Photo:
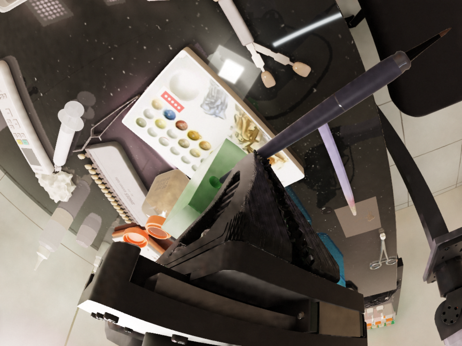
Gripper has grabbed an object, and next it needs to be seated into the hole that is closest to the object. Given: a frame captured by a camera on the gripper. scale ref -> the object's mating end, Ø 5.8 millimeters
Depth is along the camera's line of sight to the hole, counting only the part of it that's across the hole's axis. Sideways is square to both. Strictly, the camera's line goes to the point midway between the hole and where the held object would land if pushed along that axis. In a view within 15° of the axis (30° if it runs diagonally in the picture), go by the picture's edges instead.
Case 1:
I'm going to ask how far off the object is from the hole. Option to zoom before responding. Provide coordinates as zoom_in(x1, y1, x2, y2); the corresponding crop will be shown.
zoom_in(180, 140, 280, 240)
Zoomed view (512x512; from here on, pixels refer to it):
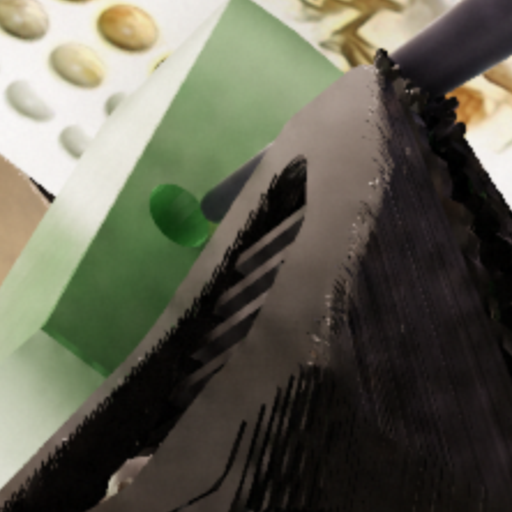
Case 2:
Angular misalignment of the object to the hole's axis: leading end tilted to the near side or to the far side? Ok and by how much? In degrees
Far side, 8 degrees
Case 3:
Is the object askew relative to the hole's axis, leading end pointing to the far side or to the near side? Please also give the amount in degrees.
Far side, 8 degrees
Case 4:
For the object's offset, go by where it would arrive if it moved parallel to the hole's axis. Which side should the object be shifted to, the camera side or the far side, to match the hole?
The camera side, 5 mm.
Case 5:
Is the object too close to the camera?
No.
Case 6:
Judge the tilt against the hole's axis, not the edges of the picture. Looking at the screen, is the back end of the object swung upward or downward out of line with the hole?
downward
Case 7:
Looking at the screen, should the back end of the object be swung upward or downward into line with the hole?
upward
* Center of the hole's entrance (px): (179, 214)
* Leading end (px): (210, 211)
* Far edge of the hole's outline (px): (197, 199)
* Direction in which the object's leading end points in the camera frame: [-0.58, 0.39, 0.72]
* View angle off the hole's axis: 48 degrees
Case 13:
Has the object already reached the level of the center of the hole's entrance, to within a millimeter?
Yes
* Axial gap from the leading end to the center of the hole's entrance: 0.001 m
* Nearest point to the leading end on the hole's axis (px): (182, 212)
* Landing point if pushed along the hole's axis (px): (207, 213)
